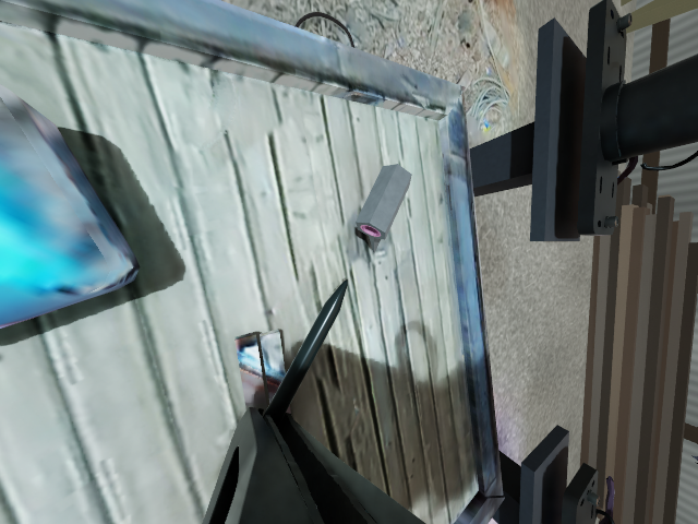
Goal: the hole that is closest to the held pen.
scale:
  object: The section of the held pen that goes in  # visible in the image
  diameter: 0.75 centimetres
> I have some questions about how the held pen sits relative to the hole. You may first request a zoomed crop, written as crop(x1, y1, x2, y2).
crop(280, 210, 450, 380)
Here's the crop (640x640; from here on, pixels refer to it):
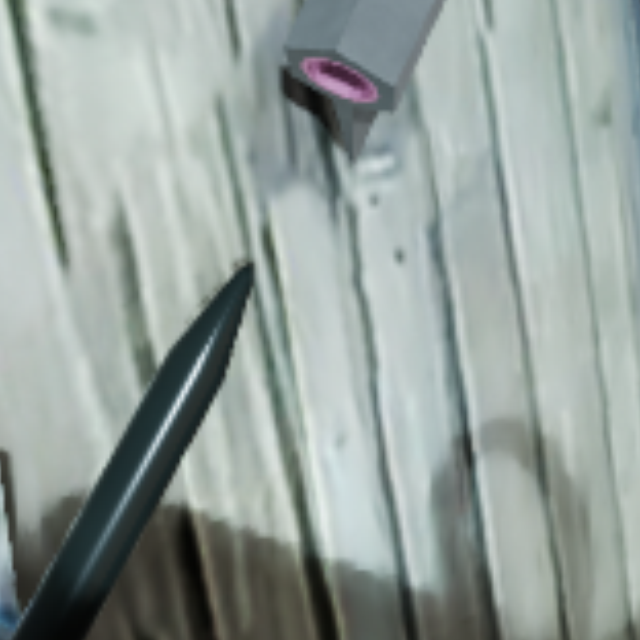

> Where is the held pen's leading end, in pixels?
(253, 260)

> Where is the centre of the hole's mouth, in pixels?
(339, 80)

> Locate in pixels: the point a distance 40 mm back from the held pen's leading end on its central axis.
(85, 570)

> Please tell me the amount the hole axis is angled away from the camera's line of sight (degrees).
69 deg

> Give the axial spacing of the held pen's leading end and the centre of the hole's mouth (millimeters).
26.2 mm

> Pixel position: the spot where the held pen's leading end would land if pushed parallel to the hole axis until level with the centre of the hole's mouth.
(342, 72)

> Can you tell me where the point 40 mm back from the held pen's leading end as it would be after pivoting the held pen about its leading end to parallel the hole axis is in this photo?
(97, 588)

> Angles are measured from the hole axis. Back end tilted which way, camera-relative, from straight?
Away from the camera.

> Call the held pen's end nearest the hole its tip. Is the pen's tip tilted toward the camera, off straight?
Yes.

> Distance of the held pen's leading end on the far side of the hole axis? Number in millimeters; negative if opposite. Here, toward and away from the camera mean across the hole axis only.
-3.1

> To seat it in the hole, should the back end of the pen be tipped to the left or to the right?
right
